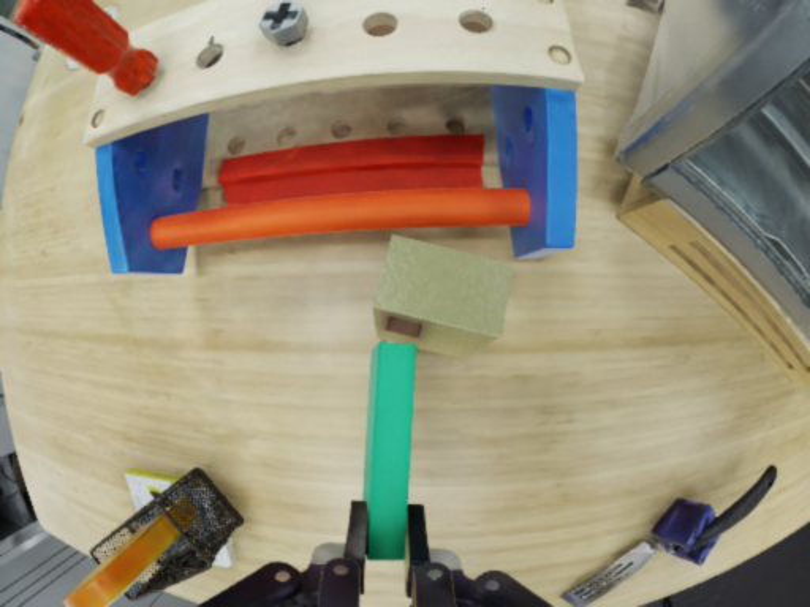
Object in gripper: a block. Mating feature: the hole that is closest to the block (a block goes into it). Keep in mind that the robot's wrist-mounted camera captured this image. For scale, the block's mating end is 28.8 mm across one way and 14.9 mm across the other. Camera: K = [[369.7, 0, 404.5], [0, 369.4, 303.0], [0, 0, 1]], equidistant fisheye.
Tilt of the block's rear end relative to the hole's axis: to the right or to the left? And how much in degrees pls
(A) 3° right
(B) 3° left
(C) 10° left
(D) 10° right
D
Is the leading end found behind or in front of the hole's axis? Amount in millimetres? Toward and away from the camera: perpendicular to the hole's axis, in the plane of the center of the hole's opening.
Can't tell exactly from this view: probably between 5 mm in front and 9 mm behind. I'd look again from closer, or from another side.
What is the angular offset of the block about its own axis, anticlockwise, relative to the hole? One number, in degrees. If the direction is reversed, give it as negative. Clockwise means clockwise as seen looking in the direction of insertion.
-9
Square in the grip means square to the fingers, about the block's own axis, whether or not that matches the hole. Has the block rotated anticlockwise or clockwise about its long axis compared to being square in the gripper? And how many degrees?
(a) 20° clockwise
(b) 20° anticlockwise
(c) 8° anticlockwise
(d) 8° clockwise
d
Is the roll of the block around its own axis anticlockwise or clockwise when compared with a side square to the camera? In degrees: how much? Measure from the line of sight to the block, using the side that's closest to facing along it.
9° clockwise
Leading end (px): (392, 347)
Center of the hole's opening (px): (402, 327)
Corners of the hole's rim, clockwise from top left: (385, 314), (423, 323), (417, 337), (385, 329)
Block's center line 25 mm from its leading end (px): (388, 405)
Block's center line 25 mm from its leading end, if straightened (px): (377, 403)
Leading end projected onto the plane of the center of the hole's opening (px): (397, 325)
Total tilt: 10°
